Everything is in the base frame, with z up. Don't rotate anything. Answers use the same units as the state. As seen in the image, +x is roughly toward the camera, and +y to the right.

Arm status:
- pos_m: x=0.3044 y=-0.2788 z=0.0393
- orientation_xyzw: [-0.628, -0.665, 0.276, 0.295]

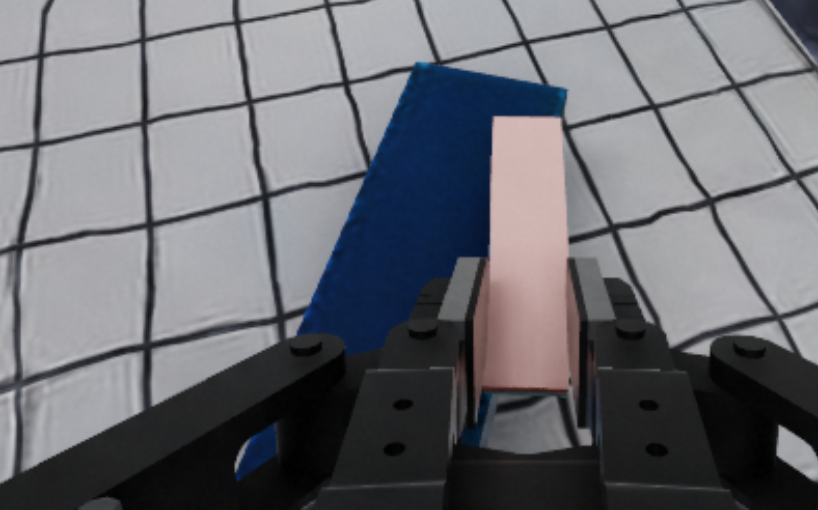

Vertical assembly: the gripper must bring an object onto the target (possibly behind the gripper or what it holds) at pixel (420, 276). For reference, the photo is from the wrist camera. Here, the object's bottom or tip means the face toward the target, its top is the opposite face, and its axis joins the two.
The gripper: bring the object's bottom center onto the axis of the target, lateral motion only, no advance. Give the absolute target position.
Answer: x=0.3071 y=-0.3073 z=0.0393
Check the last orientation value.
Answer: [-0.628, -0.665, 0.276, 0.295]
